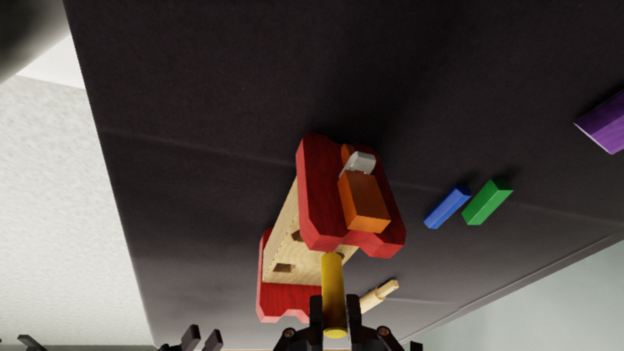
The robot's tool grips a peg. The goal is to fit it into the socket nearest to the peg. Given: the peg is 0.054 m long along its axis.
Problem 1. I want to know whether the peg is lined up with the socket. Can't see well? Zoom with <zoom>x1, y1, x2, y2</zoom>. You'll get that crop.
<zoom>260, 221, 390, 351</zoom>
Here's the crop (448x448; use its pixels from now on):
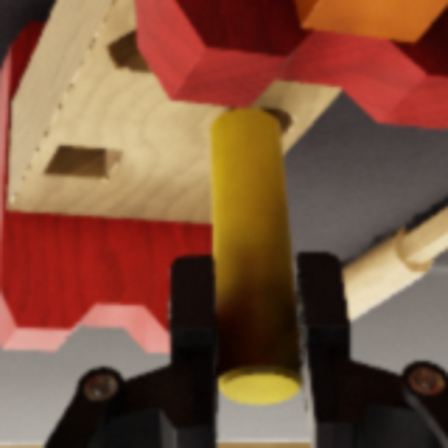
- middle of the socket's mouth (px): (258, 126)
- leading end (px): (245, 125)
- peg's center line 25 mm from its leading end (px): (251, 233)
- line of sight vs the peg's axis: 57°
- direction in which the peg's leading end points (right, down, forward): [0.00, -0.64, 0.77]
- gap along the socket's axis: 1.5 mm
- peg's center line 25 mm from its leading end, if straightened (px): (260, 239)
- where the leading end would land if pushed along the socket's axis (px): (244, 119)

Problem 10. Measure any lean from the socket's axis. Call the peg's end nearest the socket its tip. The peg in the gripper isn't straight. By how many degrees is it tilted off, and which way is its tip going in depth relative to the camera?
7°, tip away from the camera

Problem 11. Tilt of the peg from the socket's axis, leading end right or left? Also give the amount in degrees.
4° right

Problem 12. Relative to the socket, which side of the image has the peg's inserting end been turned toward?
Right

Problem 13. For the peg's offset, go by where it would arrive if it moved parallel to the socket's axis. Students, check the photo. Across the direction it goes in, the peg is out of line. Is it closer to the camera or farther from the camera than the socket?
Closer

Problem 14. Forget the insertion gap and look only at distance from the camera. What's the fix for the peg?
Move it away from the camera.

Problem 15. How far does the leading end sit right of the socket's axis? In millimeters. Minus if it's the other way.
-2.9

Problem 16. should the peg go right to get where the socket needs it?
yes
